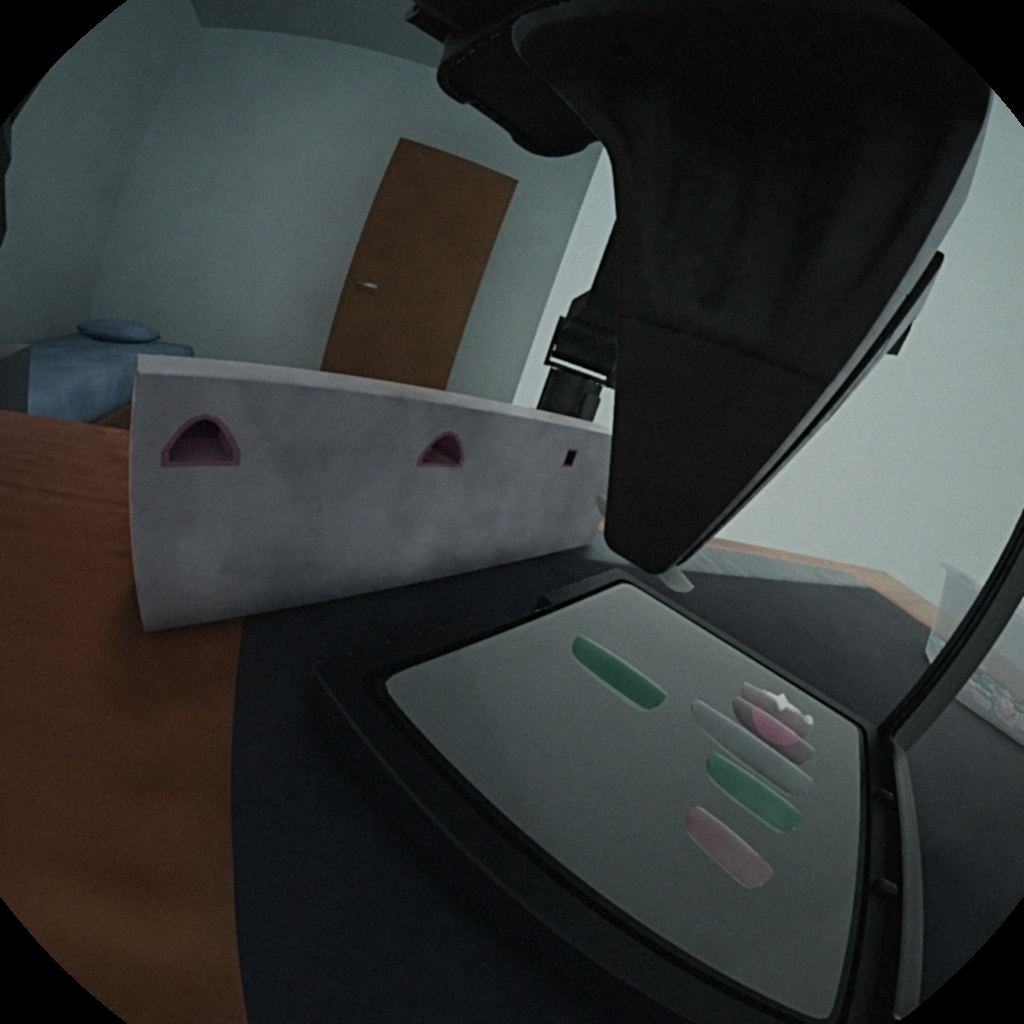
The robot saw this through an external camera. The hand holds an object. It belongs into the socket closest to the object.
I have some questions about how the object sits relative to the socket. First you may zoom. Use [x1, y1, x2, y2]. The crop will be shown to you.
[270, 180, 800, 710]
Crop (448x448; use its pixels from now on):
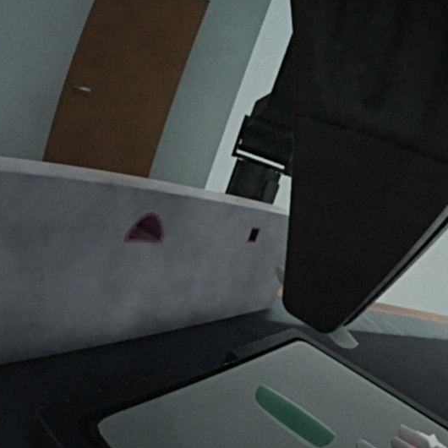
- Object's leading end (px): (277, 267)
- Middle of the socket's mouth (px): (148, 227)
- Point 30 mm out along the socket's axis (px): (243, 282)
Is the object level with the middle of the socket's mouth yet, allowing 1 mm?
No
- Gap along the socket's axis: 33 mm
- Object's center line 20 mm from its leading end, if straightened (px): (364, 315)
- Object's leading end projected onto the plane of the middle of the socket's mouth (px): (168, 211)
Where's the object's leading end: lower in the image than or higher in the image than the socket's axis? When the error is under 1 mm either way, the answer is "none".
Higher
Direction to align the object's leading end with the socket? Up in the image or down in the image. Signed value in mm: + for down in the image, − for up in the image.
6
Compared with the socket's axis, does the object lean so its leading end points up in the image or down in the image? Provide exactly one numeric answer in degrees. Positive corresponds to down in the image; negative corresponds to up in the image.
-15
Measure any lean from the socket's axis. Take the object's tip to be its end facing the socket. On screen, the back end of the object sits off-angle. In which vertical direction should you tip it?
Up
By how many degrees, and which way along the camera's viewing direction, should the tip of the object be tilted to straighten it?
4° away from the camera
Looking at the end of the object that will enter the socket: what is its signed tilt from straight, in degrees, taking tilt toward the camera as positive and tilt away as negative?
4°
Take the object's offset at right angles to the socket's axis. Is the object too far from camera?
Yes
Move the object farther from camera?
No
